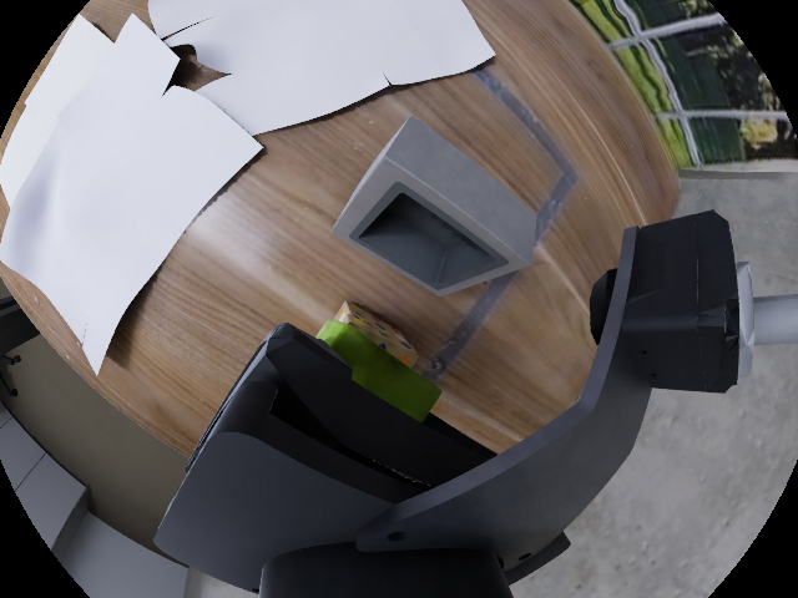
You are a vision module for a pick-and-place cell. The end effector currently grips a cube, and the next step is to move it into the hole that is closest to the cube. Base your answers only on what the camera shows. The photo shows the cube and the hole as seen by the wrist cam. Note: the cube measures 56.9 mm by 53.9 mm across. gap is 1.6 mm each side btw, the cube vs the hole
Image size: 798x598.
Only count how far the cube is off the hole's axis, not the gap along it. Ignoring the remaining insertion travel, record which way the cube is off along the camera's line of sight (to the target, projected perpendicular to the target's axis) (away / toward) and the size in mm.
Away, 14.8 mm

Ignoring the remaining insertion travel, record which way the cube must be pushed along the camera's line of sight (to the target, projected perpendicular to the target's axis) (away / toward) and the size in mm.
Toward, 14.8 mm

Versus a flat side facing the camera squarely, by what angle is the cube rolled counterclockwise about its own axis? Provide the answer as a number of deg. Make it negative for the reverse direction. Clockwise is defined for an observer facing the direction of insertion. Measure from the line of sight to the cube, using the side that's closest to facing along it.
-20

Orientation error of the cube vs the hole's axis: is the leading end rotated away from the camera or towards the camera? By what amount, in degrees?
7° towards

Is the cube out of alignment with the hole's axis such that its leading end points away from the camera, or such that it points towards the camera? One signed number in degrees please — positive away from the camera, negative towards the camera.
-7

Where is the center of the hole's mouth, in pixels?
[422, 247]

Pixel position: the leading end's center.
[380, 351]

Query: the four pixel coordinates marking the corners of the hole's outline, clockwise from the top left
[401, 191], [497, 260], [435, 285], [357, 238]

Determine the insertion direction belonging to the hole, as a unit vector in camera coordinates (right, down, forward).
[0.34, -0.87, 0.37]

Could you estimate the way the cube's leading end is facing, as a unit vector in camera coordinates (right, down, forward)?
[0.55, -0.80, 0.24]

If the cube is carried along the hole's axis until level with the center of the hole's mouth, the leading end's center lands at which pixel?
[416, 259]
